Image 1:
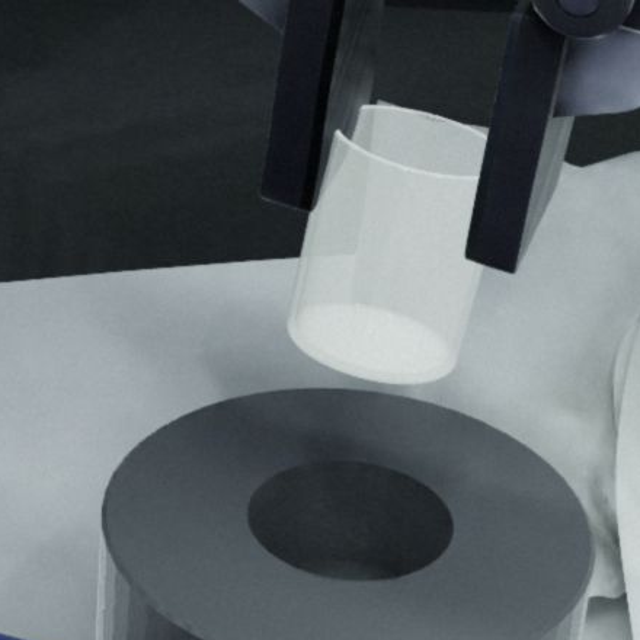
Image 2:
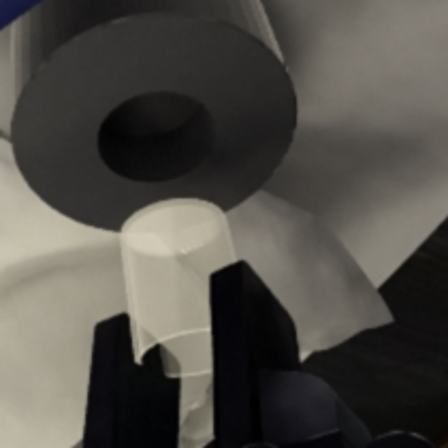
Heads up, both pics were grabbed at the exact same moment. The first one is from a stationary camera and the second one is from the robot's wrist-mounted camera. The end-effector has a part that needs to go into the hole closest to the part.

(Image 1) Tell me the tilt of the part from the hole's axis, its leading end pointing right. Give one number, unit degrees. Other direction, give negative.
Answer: -7

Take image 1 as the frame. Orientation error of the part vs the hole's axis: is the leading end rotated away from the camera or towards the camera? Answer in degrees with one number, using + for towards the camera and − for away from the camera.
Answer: 8

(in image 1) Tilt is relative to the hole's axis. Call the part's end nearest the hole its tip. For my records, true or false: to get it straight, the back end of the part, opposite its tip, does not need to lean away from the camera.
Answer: True
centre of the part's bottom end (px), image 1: (370, 347)
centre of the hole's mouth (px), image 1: (350, 518)
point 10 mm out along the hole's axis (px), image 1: (357, 457)
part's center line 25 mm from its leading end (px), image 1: (414, 169)
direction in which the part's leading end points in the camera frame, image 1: [-0.23, 0.88, 0.41]
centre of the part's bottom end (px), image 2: (173, 226)
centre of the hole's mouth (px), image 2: (157, 139)
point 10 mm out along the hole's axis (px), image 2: (162, 169)
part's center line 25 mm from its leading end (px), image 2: (192, 335)
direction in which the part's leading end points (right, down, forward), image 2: [-0.15, -0.85, 0.50]
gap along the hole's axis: 27.2 mm
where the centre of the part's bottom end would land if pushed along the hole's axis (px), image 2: (156, 140)
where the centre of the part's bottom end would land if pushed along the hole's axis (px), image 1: (352, 518)
